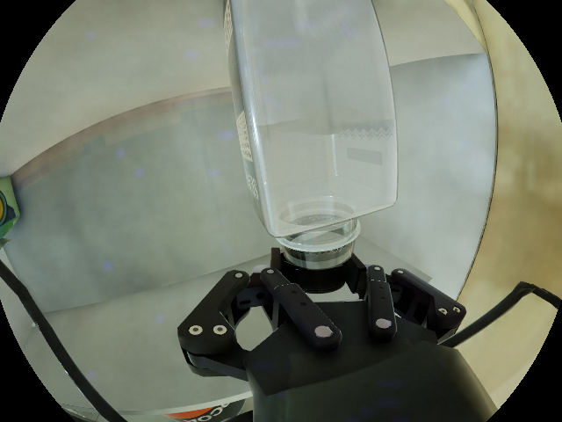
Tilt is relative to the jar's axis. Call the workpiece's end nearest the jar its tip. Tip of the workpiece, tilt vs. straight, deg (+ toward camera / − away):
-19.9°
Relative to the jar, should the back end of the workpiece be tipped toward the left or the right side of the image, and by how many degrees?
Toward the right side, 8.4 degrees
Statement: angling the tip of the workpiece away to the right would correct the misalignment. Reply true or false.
false
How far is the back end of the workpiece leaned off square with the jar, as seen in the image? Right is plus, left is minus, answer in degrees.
-8.4°
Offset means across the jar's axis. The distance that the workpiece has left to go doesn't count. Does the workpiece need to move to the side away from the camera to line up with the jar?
No
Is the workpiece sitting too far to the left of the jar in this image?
Yes
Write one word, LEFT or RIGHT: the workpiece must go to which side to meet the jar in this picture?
RIGHT
